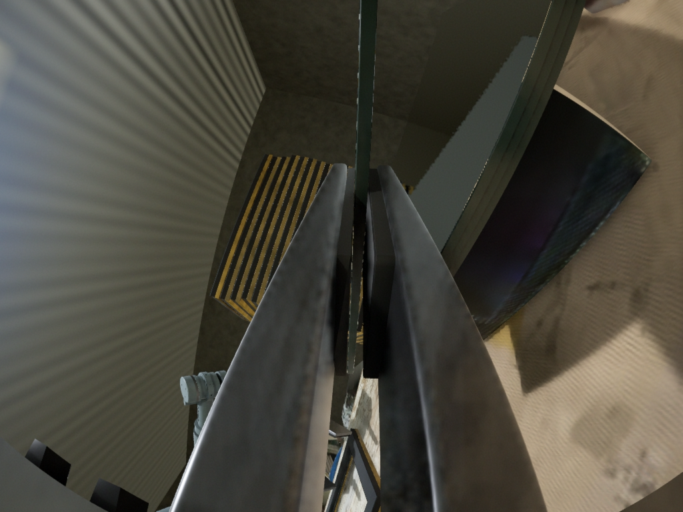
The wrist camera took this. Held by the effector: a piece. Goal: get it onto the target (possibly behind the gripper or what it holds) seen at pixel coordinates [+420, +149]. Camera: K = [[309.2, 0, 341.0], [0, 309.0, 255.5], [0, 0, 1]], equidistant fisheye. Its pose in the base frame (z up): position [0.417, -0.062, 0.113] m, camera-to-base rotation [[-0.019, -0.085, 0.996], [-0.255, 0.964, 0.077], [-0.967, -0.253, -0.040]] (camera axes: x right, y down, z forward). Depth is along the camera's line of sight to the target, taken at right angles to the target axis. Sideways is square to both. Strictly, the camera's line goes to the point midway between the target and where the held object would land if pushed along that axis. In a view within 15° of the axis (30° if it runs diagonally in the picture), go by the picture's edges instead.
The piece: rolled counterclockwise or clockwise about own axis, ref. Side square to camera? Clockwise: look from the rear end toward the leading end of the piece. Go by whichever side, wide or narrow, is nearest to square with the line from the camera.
clockwise
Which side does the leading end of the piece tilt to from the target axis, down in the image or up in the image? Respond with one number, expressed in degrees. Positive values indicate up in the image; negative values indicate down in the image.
+13.1
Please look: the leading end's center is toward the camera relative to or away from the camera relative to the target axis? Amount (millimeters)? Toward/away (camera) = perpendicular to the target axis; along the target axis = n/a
Hard to tell from this view: probably between 10 mm toward and 1 mm away. A closer look or another angle would help.
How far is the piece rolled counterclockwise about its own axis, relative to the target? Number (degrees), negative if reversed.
-4.4
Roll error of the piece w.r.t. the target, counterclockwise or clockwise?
clockwise
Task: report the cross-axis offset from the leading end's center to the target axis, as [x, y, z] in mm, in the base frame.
[6.4, -1.9, 0.0]
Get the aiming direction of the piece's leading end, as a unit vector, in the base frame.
[-0.06, -0.22, -0.97]
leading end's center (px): [363, 132]
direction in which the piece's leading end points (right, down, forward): [1.00, 0.04, -0.04]
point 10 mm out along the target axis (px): [401, 143]
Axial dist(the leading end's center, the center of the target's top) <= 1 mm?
no
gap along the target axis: 30 mm
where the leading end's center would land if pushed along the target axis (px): [422, 150]
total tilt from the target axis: 13.1°
